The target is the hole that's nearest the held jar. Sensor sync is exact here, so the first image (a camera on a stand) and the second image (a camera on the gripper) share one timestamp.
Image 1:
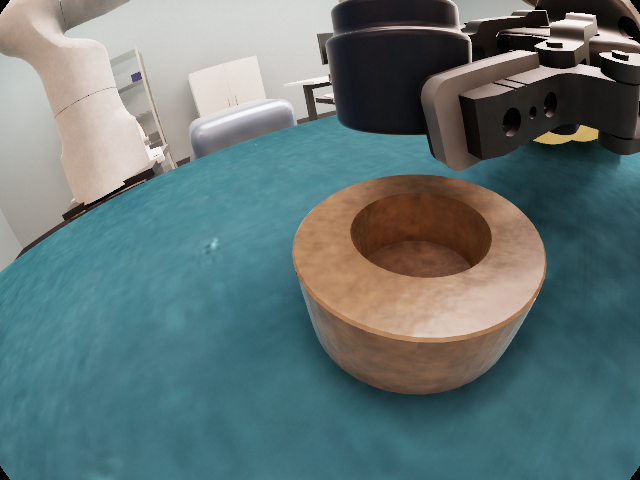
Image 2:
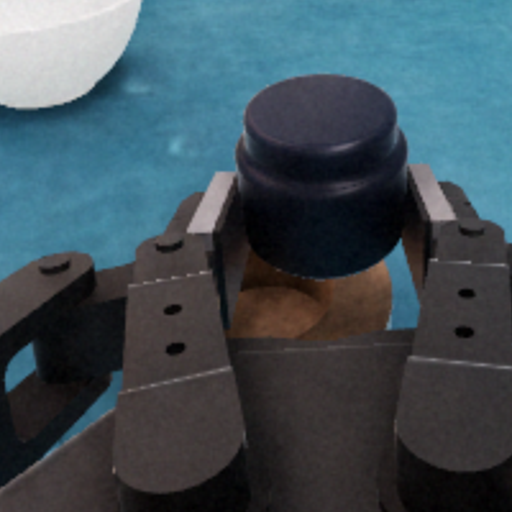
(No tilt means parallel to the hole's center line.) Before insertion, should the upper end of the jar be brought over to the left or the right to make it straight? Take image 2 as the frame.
right
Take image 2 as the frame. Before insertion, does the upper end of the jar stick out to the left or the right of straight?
left
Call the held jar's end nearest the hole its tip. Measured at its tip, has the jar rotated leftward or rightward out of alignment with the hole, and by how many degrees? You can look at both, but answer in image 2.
Rightward, 2°
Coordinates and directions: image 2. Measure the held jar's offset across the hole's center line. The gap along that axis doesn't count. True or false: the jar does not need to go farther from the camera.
False
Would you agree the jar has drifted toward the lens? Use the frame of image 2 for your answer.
Yes
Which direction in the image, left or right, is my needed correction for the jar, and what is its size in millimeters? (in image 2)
Left, 17.7 mm
